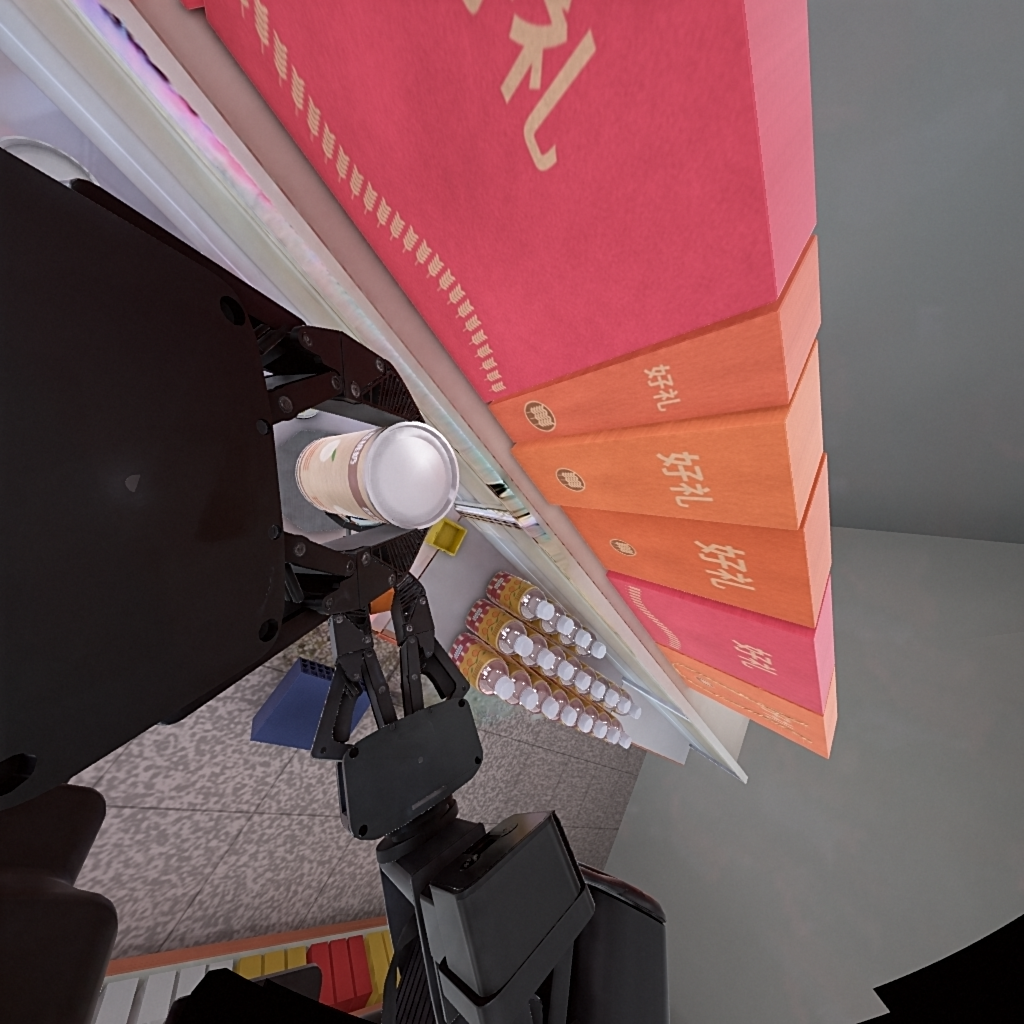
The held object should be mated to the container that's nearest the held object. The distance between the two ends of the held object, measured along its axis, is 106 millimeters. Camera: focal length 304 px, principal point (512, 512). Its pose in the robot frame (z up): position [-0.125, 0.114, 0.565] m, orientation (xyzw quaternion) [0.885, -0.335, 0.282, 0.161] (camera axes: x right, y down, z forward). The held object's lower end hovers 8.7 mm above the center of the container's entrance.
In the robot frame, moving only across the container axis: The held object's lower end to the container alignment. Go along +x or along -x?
+x

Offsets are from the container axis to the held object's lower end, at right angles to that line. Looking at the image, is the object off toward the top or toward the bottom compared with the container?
It's off toward the top of the image.

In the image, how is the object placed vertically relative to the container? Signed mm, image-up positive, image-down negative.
+11 mm

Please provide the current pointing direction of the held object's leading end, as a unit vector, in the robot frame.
[-0.18, 0.15, -0.97]

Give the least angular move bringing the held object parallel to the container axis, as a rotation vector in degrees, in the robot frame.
[-9, -10, 0]

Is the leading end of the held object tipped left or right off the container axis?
left

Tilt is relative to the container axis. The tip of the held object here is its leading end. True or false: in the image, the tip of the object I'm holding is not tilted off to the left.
False
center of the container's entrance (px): (369, 488)
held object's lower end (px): (340, 475)
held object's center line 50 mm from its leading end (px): (371, 475)
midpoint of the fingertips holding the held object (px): (411, 476)
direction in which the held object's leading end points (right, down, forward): [-0.78, -0.08, 0.62]
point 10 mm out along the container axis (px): (372, 488)
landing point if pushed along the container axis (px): (339, 475)
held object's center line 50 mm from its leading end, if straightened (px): (352, 475)
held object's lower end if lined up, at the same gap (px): (371, 488)
